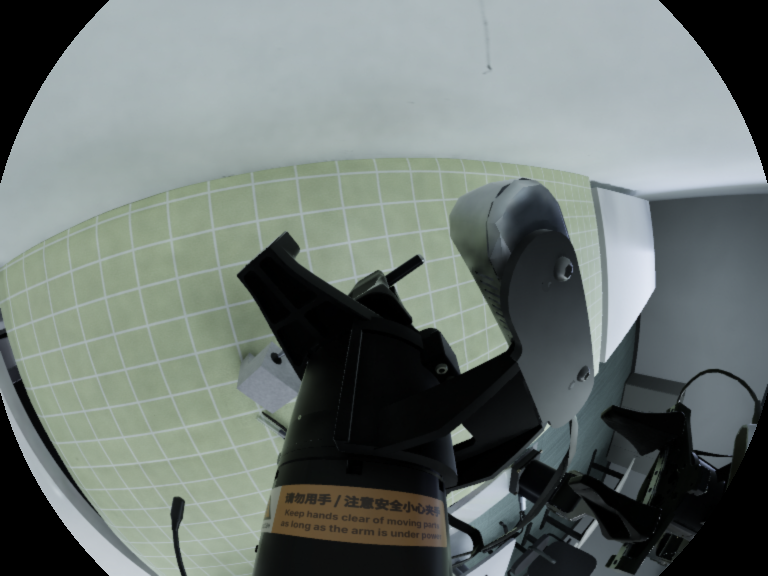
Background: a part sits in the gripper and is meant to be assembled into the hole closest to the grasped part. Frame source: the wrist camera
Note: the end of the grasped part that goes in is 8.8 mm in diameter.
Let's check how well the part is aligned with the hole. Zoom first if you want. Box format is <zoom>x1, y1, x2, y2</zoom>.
<zoom>230, 300, 330, 400</zoom>
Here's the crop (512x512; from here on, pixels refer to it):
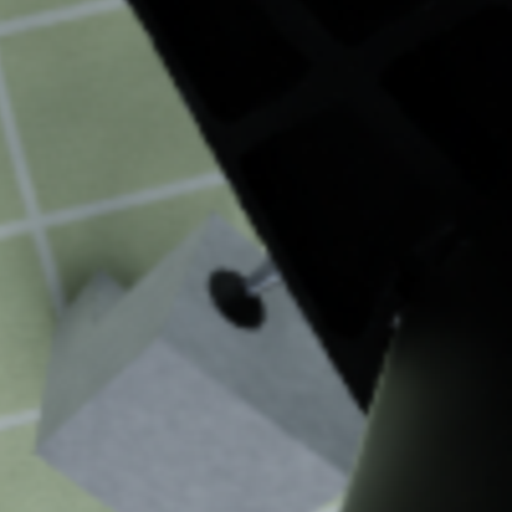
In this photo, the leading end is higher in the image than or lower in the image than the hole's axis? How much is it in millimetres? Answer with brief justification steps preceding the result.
Leading end at (249, 288), hole at (236, 299)
Gap along the axis ≈ 3.6 mm
Pushed straight in, it lands at (236, 300)
Its miss has a component of 0.2 px toward the bottom of the picture
Scale that way ≈ 6.42 px/mm
Offset = 0.2 / 6.42 = 0.0 mm
=> 0.0 mm
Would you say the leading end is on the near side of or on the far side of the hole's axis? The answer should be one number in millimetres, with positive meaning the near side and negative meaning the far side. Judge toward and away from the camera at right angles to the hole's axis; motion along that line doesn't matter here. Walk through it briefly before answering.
Leading end at (249, 288), hole at (236, 299)
Gap along the axis ≈ 3.6 mm
Pushed straight in, it lands at (236, 300)
Its miss has a component of 0.8 px to the near side
Scale that way ≈ 3.81 px/mm
Offset = 0.8 / 3.81 = 0.2 mm
=> +0.2
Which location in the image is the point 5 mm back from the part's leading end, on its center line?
(272, 272)
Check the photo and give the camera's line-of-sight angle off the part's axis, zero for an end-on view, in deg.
60
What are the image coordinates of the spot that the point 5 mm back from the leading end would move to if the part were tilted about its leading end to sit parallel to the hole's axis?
(268, 271)
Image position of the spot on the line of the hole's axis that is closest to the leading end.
(250, 287)
